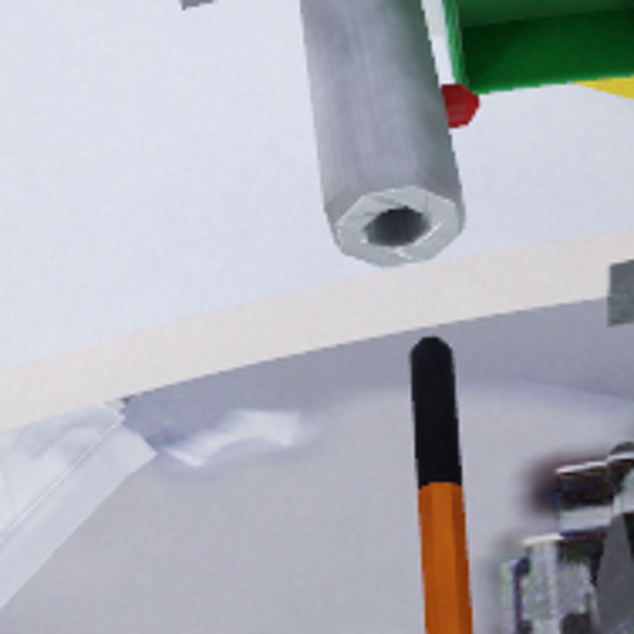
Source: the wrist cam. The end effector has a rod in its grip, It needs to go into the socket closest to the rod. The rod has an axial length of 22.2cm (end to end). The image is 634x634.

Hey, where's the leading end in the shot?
(430, 341)

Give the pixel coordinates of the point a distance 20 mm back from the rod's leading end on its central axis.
(437, 448)

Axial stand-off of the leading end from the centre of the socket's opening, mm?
27.6 mm

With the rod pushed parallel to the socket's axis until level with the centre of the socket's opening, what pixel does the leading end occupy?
(409, 219)

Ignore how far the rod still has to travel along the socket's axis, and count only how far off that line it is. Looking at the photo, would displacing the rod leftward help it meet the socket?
Yes

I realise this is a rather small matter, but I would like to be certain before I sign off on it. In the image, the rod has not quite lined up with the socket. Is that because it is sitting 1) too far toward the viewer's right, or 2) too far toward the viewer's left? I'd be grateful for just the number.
1

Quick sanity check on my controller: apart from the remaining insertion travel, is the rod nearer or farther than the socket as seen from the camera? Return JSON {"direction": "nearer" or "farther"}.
{"direction": "nearer"}

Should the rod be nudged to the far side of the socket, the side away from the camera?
Yes

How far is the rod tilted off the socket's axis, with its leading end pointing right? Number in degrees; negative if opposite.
4
